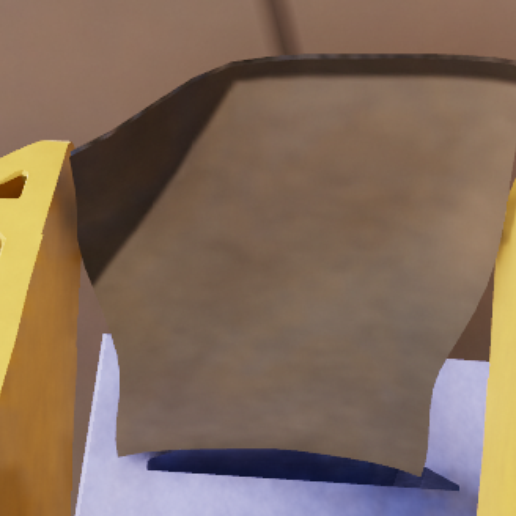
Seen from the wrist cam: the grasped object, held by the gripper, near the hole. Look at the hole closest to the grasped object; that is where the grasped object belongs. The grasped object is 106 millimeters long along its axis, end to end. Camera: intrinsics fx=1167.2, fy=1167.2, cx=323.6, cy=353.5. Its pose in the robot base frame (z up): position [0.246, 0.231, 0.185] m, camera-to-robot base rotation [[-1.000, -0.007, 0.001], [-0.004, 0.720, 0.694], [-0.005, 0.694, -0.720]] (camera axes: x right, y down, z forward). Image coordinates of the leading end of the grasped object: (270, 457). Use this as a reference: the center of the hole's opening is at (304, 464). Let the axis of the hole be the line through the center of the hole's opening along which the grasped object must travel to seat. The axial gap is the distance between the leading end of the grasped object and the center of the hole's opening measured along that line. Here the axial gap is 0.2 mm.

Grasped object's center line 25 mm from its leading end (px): (279, 394)
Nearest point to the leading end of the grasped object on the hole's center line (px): (305, 463)
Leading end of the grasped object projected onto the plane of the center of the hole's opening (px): (270, 457)
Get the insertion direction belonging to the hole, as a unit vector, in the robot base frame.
[0.09, 0.96, -0.25]
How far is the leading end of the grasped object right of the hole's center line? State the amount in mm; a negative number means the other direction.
-6.6
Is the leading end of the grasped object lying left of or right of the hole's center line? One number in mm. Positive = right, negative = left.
-6.6
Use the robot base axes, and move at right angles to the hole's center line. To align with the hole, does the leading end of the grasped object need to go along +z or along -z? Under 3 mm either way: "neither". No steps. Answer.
neither
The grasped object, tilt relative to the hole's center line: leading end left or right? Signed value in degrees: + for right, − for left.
-1
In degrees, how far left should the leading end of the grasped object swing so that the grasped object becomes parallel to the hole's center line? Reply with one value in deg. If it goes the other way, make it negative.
-1
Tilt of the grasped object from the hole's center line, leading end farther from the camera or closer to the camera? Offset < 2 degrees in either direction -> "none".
none
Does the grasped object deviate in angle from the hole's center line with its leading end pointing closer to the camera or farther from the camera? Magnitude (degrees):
1 degree farther
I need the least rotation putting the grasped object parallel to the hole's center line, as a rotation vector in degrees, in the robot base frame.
[1, 0, 1]
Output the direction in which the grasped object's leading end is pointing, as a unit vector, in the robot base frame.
[0.10, 0.96, -0.27]
